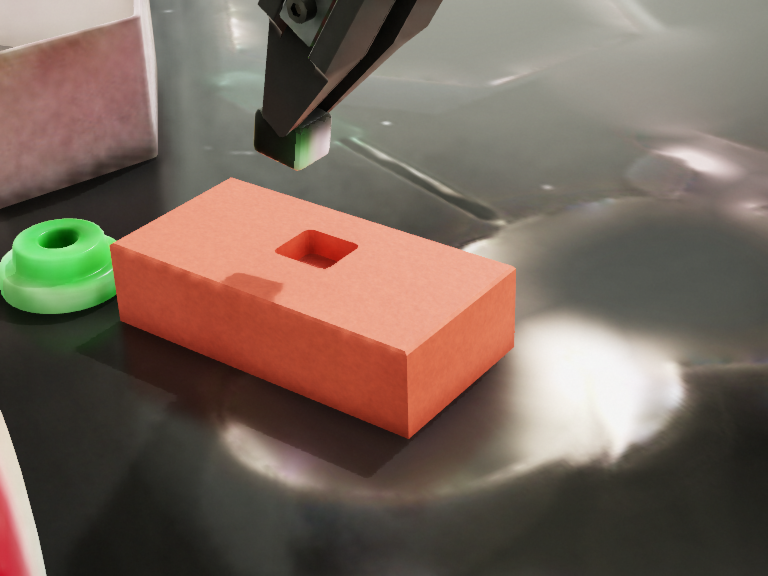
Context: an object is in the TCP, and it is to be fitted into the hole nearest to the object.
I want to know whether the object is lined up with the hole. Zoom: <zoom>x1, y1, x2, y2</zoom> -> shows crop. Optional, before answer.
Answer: <zoom>170, 60, 400, 290</zoom>
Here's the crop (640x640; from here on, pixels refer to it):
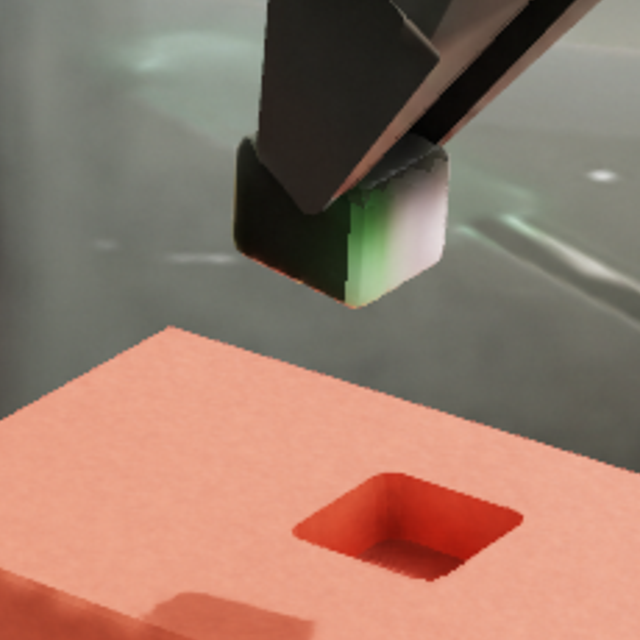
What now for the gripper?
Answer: Tilt the object's upper end 6.2 degrees left and 7.2 degrees to the far side, pivoting on its lower end. Shift the object 4 mm right and 1 mm to the far side. Then guide it straight in.
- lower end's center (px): (337, 259)
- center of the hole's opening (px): (408, 524)
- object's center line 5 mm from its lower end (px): (340, 205)
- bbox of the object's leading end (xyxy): [224, 200, 450, 320]
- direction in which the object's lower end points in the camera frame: [-0.09, 0.79, 0.60]
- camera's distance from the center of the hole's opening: 32.2 cm
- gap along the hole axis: 26 mm
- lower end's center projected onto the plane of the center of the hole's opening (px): (356, 535)
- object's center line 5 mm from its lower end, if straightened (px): (333, 202)
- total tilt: 9.5 degrees
